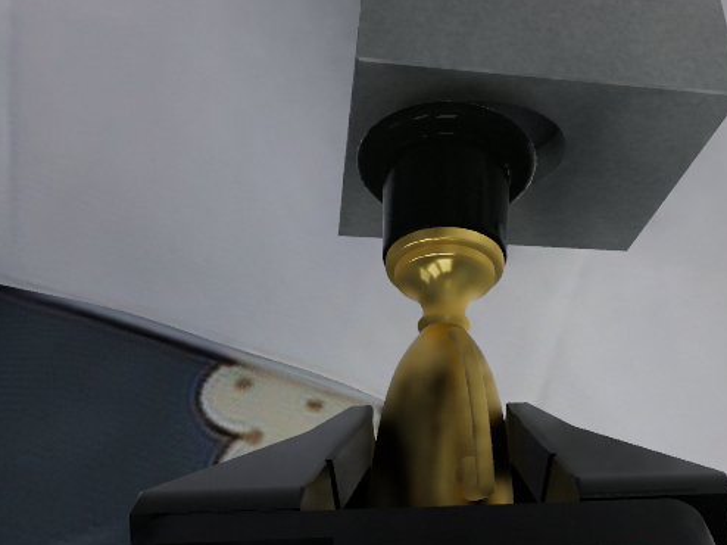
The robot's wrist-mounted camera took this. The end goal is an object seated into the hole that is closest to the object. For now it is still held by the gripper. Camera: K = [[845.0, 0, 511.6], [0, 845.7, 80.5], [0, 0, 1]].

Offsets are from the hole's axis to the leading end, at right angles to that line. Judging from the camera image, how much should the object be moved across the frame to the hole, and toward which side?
9 mm toward the right

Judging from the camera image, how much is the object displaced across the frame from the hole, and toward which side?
9 mm toward the left

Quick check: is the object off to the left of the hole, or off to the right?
It's off to the left.

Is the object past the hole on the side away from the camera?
No

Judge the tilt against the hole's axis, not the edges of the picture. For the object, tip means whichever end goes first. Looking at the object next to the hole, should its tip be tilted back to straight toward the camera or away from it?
Its tip should be tilted back toward the camera.

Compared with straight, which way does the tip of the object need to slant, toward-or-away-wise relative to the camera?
Toward the camera

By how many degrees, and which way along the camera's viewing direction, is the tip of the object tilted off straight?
9° away from the camera
